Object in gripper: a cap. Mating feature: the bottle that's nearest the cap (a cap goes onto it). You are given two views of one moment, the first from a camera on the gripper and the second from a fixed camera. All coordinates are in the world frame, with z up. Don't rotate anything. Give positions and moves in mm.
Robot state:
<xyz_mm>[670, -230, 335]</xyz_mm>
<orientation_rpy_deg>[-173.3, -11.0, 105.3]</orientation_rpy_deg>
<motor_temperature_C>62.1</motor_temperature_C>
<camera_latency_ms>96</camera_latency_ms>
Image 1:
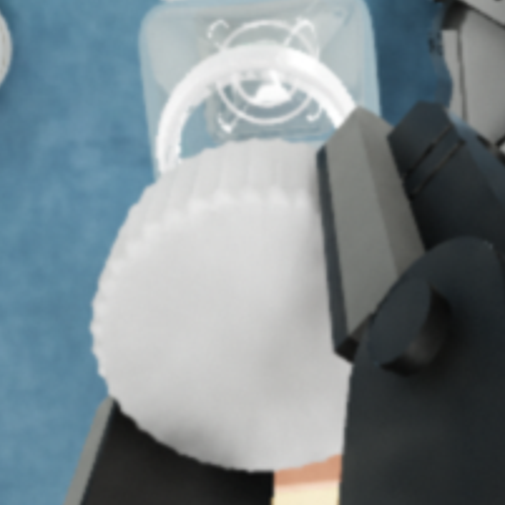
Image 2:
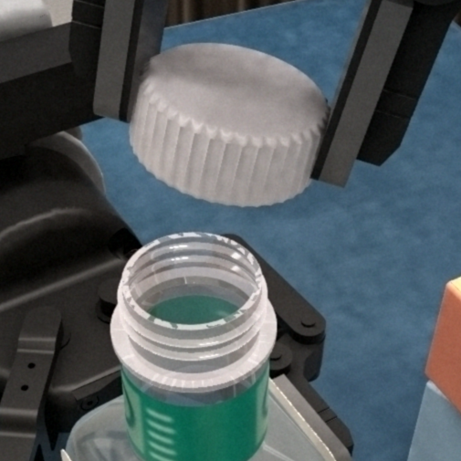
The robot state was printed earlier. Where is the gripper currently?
[670, -230, 335]
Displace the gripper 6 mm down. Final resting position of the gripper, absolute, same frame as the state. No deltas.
[670, -230, 329]
